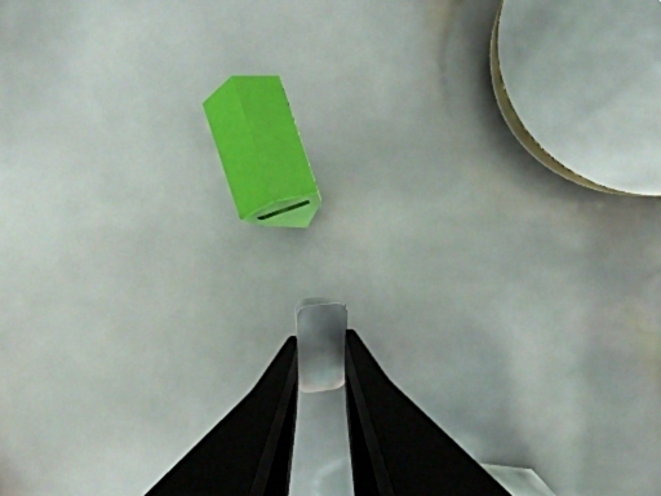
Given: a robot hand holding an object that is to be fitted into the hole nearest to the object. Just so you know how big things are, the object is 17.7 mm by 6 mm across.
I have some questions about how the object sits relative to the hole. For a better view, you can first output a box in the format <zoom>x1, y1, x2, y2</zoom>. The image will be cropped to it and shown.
<zoom>110, 70, 470, 430</zoom>
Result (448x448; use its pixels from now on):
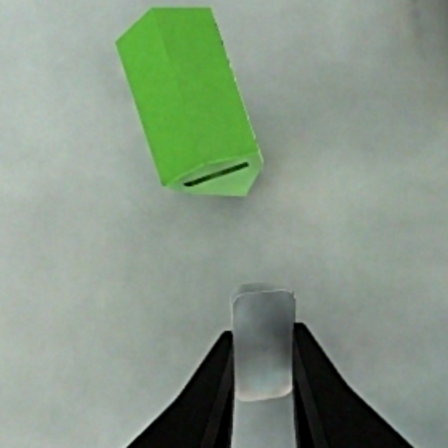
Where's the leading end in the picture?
(262, 286)
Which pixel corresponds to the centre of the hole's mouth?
(216, 174)
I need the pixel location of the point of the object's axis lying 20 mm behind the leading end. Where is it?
(262, 348)
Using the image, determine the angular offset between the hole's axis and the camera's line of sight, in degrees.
78
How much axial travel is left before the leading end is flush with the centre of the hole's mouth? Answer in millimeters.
33 mm
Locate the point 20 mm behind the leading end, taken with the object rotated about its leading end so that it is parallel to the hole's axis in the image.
(286, 357)
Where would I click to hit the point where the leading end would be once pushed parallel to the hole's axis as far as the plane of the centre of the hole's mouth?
(224, 172)
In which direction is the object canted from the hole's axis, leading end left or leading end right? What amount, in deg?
16° right
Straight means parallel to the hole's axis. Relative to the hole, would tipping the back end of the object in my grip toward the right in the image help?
Yes
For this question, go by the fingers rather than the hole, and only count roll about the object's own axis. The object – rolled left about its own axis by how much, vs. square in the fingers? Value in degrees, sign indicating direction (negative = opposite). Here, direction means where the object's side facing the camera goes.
-10
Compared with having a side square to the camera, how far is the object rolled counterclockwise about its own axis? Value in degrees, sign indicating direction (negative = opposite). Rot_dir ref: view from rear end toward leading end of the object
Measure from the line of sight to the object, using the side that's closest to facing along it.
-9
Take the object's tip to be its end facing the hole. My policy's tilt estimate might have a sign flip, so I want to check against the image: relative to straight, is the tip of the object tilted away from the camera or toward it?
The tip is tilted toward the camera.
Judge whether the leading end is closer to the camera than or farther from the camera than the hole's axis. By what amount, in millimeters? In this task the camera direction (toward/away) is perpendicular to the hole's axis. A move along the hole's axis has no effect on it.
0 mm
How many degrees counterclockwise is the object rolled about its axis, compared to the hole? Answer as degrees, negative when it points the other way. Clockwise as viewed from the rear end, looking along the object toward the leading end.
-10
